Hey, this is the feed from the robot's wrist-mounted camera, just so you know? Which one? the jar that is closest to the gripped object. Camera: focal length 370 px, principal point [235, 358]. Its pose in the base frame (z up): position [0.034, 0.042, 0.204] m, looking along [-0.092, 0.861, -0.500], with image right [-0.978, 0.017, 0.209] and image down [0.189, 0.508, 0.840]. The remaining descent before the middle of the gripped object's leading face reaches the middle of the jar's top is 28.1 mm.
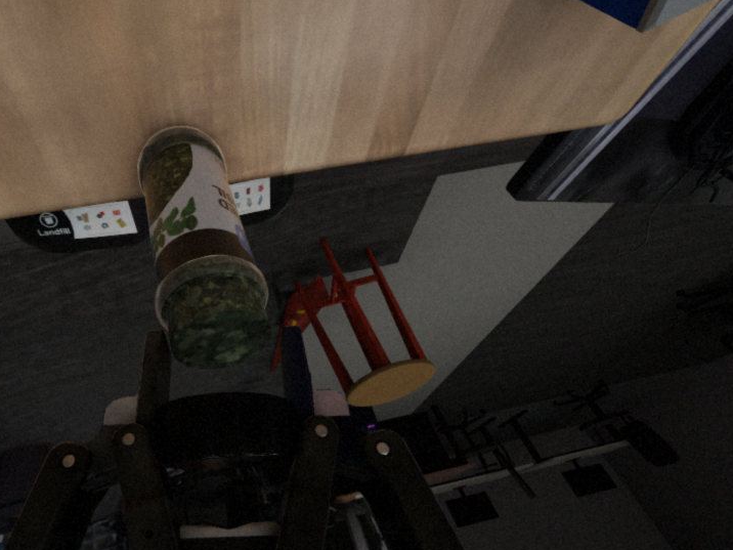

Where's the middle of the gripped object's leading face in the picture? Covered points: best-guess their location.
[225, 409]
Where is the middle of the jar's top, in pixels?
[222, 342]
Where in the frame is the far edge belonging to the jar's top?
[226, 367]
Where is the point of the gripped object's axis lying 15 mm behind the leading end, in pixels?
[227, 450]
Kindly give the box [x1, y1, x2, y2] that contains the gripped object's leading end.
[157, 391, 292, 421]
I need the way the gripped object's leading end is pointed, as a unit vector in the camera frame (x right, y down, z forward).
[-0.05, -0.94, 0.34]
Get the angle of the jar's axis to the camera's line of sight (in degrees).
57 deg
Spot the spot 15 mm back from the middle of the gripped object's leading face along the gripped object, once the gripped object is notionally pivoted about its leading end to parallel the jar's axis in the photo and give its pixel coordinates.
[233, 448]
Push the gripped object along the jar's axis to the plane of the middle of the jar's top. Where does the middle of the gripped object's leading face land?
[212, 346]
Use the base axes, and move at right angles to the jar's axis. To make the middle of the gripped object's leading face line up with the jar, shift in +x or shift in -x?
-x
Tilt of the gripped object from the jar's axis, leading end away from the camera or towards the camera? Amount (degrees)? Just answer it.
towards, 10 deg
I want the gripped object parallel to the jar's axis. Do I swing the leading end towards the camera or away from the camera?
away
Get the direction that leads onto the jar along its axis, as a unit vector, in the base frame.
[0.00, 0.00, -1.00]
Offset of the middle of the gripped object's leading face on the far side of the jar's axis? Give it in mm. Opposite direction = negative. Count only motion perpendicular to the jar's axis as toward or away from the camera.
1.5
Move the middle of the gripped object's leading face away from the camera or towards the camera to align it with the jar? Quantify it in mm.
towards, 1.5 mm
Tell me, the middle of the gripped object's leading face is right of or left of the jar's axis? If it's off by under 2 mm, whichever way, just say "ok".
left
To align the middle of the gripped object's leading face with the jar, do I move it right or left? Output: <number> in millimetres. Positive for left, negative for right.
-4.3
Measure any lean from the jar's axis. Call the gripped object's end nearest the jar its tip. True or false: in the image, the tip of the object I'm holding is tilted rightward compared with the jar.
True
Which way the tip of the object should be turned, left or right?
It should be turned to the left.
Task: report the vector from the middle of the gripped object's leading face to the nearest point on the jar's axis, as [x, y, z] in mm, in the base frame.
[-4.2, -1.7, 0.0]
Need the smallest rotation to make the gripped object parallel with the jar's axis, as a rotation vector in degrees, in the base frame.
[10, -9, 0]
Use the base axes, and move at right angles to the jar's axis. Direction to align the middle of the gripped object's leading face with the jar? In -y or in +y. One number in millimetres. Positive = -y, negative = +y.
1.7
